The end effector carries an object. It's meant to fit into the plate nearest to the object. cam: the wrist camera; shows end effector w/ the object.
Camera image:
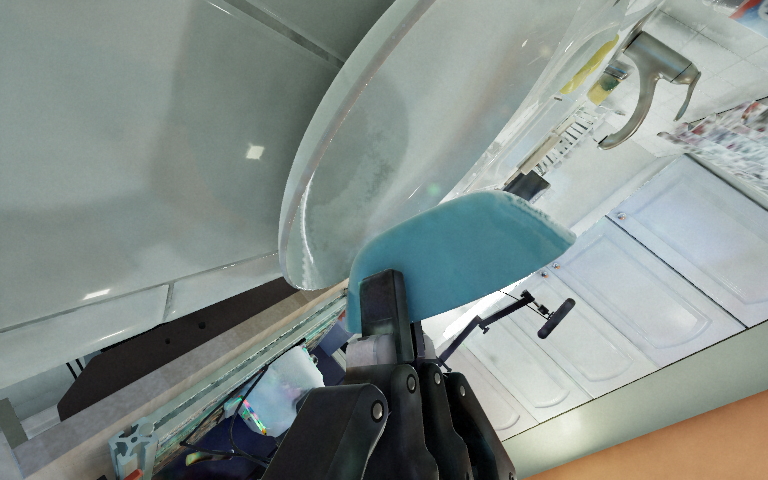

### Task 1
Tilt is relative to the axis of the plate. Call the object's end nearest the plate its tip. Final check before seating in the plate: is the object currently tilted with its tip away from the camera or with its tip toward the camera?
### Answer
It is tilted with its tip 2° toward the camera.
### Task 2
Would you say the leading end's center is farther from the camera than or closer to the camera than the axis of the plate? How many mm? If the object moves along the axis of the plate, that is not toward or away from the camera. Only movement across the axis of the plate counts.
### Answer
Can't tell exactly from this view: probably between 4.0 mm farther and 15.0 mm farther. A closer look or another angle would help.
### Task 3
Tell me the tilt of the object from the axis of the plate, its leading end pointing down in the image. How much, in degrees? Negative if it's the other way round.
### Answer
-22
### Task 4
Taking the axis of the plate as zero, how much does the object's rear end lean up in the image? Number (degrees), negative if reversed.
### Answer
-22
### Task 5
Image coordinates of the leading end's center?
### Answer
[421, 216]
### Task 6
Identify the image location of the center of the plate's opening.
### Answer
[435, 167]
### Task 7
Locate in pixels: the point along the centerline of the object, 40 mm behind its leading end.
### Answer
[446, 272]
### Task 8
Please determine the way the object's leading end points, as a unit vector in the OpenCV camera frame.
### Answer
[-0.40, -0.91, 0.07]
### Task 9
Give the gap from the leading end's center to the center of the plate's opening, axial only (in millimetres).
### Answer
13.8 mm
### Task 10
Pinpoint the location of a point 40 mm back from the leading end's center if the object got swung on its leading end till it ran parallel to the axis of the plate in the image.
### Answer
[467, 259]
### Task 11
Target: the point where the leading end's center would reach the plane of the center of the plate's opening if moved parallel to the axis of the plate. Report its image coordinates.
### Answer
[406, 202]
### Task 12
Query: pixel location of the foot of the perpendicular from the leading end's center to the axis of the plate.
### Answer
[451, 181]
